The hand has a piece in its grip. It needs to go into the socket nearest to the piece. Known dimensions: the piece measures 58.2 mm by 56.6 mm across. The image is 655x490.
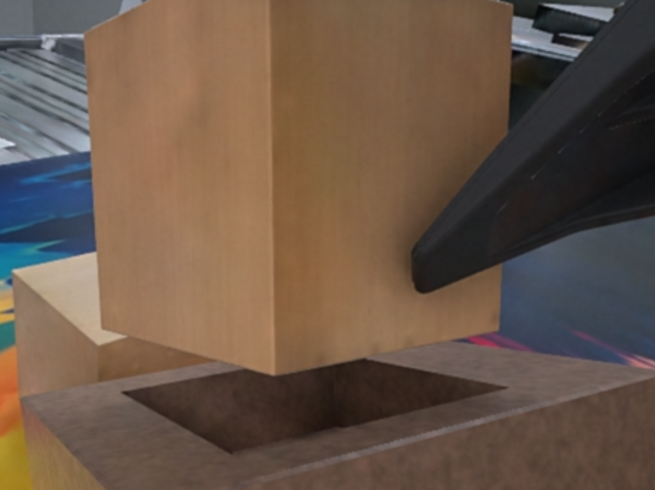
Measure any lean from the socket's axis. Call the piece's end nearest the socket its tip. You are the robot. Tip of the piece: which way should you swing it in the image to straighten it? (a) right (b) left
a
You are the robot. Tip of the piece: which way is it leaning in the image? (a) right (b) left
b
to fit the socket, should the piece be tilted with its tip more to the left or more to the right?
right
